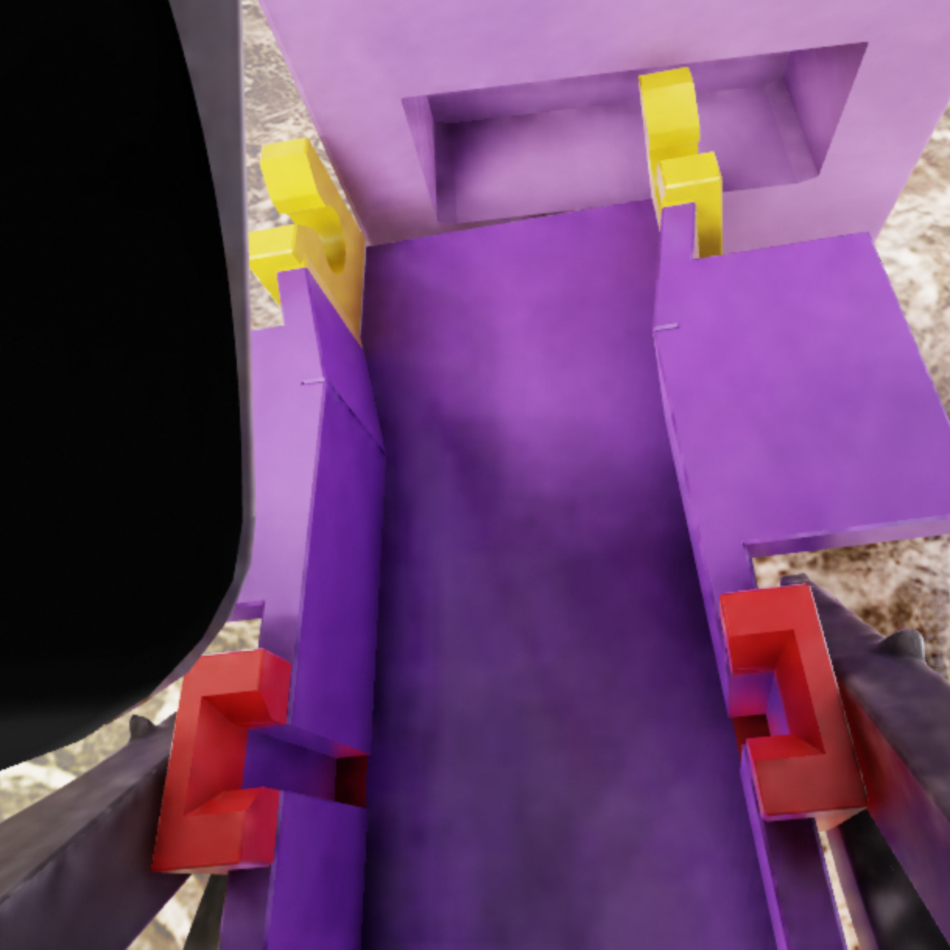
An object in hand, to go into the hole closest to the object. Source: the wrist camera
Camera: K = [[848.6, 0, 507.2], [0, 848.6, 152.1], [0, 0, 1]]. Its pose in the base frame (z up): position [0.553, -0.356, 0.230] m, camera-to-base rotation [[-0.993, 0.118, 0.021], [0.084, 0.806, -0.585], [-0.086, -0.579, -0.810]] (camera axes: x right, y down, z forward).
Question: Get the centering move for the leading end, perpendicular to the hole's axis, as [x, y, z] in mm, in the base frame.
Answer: [-20.7, 0.0, -1.5]

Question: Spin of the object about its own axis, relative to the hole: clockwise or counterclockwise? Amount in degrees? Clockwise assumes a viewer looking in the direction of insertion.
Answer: 6° counterclockwise

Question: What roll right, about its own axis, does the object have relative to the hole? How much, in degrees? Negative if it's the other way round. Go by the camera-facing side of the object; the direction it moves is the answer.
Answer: -6

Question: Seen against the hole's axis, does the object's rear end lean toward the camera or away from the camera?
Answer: toward

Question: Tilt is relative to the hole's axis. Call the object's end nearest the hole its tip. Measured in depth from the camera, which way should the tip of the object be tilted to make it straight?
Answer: Toward the camera

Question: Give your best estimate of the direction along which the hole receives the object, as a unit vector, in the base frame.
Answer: [0.00, -1.00, 0.00]

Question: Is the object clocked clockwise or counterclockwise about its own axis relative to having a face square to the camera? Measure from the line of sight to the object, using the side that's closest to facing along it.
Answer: counterclockwise

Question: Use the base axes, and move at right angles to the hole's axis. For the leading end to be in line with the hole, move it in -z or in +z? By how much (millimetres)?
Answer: 1.5 mm -z

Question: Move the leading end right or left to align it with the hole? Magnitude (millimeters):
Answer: 20.6 mm right

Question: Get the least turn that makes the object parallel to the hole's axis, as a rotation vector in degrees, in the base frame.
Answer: [-6, 0, 1]
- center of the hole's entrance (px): x=629, y=143
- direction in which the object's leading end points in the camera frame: [-0.06, -0.75, 0.66]
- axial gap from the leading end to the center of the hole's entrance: 3.5 mm
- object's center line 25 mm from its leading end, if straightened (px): x=506, y=334
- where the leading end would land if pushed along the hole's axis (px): x=490, y=154
